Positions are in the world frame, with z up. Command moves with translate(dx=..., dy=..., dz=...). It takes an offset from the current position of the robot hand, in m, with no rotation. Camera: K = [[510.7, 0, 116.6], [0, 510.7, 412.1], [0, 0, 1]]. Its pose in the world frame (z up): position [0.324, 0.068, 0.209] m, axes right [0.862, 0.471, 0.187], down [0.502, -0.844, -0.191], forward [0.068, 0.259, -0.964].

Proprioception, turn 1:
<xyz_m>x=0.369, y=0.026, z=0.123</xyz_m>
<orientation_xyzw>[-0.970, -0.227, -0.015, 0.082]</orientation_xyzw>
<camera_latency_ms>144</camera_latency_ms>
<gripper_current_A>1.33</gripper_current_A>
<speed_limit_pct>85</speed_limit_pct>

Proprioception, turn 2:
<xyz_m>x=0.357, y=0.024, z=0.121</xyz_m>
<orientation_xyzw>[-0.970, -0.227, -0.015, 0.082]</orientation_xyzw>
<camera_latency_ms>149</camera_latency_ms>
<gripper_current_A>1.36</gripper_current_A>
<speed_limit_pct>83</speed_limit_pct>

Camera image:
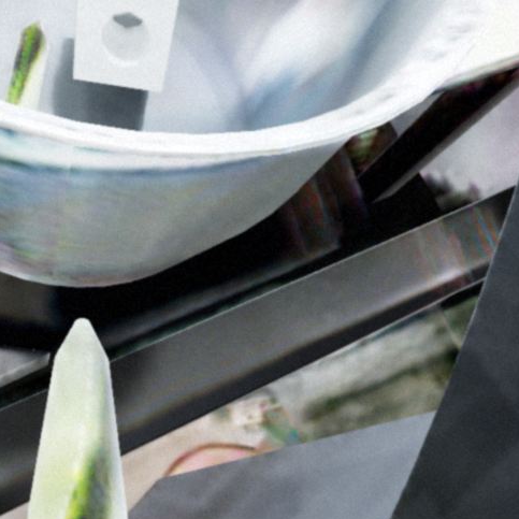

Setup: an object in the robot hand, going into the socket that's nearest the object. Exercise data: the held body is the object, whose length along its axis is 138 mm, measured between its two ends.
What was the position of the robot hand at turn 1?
x=0.369, y=0.026, z=0.123
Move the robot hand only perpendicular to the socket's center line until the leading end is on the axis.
translate(dx=0.000, dy=0.006, dz=0.015)
